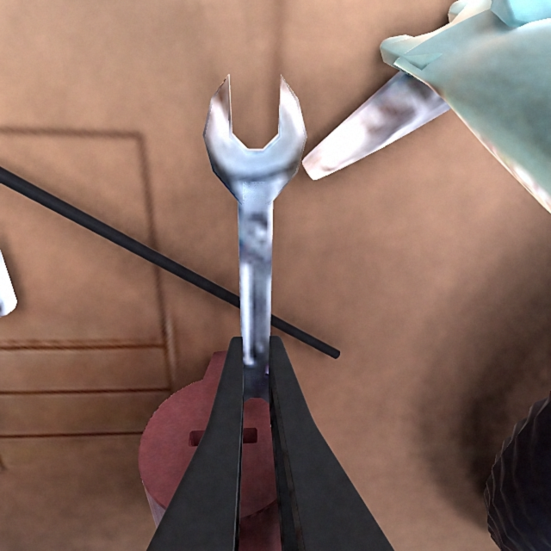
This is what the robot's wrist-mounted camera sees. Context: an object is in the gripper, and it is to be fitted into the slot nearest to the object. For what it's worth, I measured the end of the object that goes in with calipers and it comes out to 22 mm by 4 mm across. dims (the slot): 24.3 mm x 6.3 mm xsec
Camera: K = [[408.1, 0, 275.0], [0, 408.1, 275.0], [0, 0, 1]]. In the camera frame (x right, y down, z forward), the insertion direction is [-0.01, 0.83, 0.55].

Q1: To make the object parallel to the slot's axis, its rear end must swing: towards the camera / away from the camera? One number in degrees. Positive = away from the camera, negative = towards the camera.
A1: -3
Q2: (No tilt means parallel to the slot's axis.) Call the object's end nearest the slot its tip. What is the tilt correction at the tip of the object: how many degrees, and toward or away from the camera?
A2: 3° away from the camera
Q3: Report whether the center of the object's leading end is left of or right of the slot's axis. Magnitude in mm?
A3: Right, 11.9 mm
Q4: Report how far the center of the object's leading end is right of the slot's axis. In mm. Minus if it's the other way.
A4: 11.9
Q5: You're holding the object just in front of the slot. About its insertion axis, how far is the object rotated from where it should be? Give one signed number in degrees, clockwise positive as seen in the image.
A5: +2°
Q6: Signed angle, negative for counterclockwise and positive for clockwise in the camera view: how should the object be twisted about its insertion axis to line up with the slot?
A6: -2°
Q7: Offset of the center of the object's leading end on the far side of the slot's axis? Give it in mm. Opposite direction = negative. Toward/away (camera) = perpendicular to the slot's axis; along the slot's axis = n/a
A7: 1.6
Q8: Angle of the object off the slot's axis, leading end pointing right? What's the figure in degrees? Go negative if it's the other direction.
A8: -1
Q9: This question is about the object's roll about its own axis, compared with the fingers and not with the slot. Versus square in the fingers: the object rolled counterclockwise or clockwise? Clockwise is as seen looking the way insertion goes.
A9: Clockwise
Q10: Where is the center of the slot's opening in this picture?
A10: [223, 436]
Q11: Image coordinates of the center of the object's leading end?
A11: [255, 423]
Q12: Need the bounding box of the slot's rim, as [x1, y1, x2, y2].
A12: [188, 427, 257, 446]
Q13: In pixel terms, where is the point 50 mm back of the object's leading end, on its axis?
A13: [255, 310]
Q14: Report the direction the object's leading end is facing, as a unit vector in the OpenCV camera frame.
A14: [-0.02, 0.86, 0.52]
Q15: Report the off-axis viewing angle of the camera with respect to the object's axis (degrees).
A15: 39 degrees
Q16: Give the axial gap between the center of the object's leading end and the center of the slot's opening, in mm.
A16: 3.7 mm
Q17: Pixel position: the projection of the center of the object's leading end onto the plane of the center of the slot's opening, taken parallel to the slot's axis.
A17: [256, 429]
